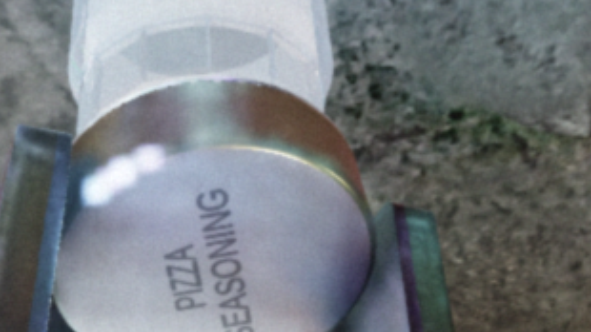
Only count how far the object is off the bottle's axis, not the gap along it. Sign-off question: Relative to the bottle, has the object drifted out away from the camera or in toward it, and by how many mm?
In toward the camera, 2.2 mm

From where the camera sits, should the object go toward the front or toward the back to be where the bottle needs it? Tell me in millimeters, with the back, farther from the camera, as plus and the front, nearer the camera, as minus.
+2.2 mm

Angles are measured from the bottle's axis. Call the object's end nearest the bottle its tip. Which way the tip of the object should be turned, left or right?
It should be turned to the right.

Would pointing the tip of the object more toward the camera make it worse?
No

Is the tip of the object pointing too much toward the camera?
No

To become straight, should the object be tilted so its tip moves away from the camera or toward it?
It should be tilted so its tip moves toward the camera.
